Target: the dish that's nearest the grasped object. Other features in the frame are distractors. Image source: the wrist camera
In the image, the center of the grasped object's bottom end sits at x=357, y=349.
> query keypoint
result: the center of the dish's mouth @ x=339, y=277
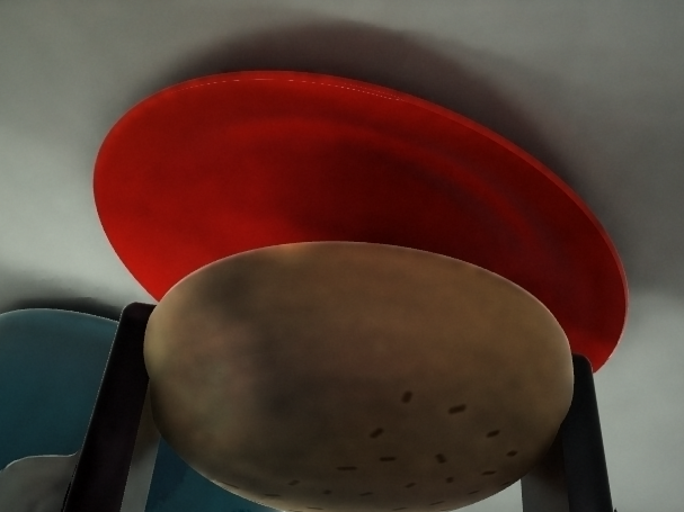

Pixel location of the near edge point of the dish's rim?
x=383, y=122

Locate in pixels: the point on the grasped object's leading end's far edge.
x=330, y=426

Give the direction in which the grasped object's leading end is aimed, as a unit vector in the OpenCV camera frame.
[0.07, -0.83, 0.55]

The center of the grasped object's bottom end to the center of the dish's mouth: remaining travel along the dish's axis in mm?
17.6 mm

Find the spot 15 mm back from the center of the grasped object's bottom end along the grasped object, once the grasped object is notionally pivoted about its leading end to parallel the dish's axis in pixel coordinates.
x=333, y=431

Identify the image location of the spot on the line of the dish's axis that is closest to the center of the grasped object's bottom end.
x=312, y=358

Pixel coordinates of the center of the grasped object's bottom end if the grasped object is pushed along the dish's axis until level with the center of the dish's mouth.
x=383, y=265

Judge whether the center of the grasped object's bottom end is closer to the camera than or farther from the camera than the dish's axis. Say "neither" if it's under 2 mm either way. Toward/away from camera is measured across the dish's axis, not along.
closer

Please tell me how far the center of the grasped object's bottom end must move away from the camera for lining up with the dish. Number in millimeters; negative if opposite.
+8.2

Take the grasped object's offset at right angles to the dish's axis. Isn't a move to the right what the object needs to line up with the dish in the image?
No

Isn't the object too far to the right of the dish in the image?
Yes
